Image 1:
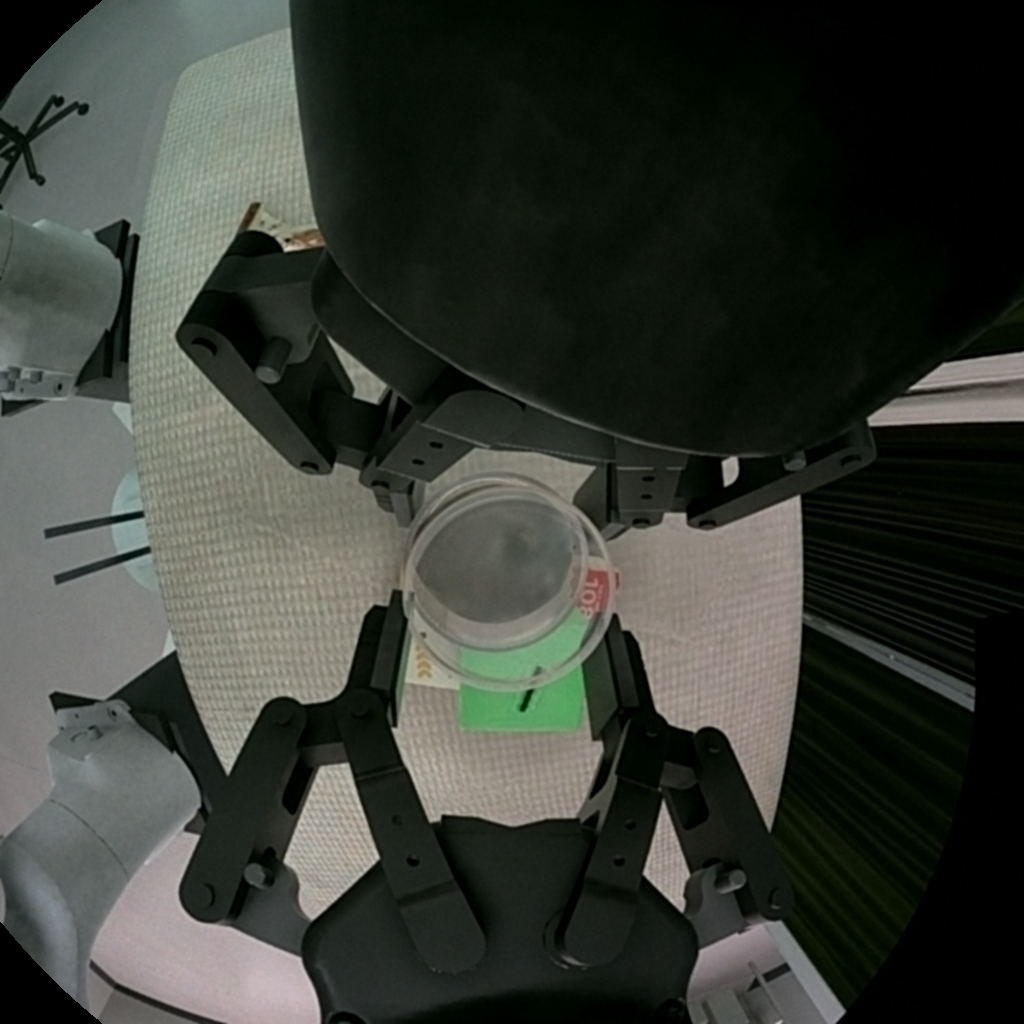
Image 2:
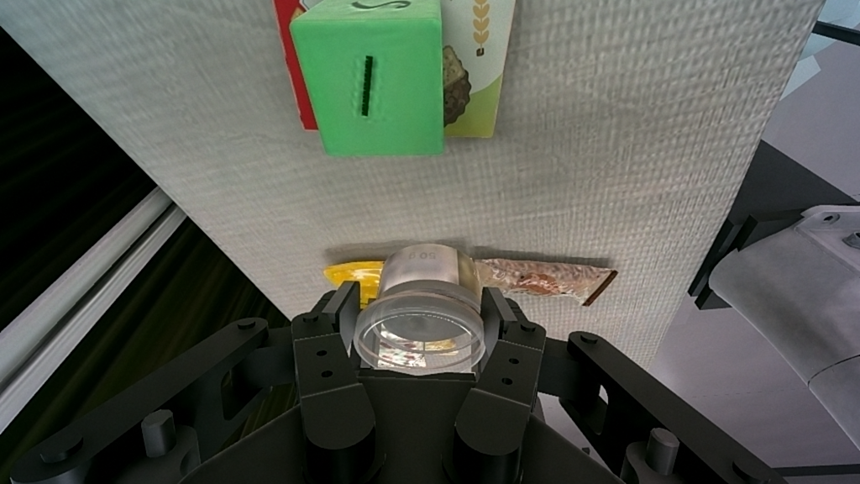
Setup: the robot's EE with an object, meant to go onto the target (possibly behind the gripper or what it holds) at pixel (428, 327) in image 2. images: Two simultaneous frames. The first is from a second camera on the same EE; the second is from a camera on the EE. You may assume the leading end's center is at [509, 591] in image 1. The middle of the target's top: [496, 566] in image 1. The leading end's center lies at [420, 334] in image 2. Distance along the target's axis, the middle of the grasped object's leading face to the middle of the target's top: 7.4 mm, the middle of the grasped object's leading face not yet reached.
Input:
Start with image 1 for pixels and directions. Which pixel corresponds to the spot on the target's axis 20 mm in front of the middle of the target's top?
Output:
[501, 583]

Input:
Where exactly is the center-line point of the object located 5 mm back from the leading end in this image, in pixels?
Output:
[511, 596]

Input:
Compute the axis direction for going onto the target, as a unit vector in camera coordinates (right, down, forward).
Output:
[-0.10, -0.11, 0.99]

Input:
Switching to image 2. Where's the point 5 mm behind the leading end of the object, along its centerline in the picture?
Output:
[419, 343]

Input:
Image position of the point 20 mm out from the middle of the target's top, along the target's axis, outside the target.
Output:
[428, 364]

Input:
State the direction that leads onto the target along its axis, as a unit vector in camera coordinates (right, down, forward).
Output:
[0.01, -0.69, 0.72]

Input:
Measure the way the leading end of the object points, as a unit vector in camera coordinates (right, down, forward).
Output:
[0.03, -0.66, 0.75]

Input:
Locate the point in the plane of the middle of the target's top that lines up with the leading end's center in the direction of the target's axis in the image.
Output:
[420, 321]

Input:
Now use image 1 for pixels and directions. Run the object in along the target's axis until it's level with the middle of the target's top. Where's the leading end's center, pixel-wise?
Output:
[507, 584]

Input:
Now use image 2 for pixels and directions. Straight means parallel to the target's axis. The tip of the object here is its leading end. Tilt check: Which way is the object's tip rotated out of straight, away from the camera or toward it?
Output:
The tip is rotated 3° away from the camera.

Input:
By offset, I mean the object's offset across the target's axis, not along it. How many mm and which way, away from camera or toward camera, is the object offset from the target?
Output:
5.5 mm toward the camera.

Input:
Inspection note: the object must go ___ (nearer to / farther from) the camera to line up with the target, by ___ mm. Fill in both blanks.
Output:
Farther from, 5.5 mm

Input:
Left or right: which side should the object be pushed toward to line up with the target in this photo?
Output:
right

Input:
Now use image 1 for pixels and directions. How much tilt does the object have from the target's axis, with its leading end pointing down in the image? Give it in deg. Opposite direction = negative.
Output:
-3

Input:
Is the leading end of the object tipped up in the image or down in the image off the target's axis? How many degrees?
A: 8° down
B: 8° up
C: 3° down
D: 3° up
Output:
D
